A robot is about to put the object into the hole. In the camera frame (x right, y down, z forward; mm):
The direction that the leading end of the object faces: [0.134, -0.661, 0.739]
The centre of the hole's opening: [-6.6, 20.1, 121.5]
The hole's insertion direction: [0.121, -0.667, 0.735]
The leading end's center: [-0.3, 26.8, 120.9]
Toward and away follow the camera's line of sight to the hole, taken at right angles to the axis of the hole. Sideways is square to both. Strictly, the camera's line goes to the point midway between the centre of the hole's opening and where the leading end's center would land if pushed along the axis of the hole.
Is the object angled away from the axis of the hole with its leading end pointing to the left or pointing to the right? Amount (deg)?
1 degree right

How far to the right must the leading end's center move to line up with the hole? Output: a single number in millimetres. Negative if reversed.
-7.4

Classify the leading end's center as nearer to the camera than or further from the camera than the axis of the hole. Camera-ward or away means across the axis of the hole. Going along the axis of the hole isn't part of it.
further
